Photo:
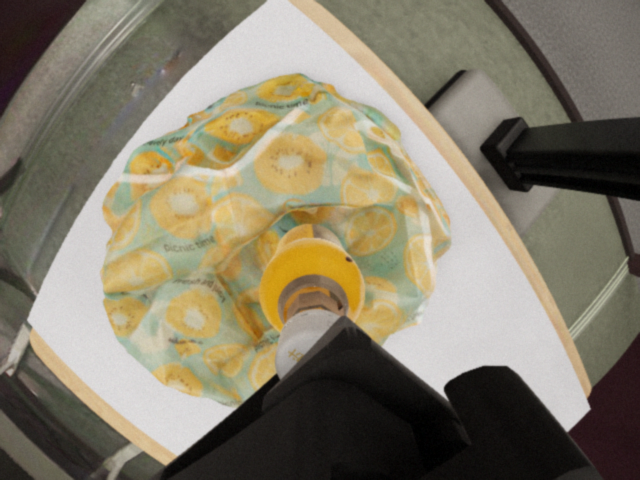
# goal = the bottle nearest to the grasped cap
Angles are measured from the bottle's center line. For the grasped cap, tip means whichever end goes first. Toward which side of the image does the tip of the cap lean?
Right
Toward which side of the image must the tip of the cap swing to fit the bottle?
Left
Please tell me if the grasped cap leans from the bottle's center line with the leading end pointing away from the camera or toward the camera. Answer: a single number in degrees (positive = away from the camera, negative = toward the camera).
2
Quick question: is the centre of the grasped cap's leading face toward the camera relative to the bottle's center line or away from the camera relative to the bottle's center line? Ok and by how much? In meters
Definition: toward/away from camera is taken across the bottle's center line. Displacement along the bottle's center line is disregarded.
0.000 m
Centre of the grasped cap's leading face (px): (316, 342)
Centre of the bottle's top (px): (314, 330)
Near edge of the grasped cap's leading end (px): (314, 308)
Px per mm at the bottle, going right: 2.3
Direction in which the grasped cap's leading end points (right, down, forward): [0.02, -0.18, 0.98]
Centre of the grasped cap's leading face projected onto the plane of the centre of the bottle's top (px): (315, 330)
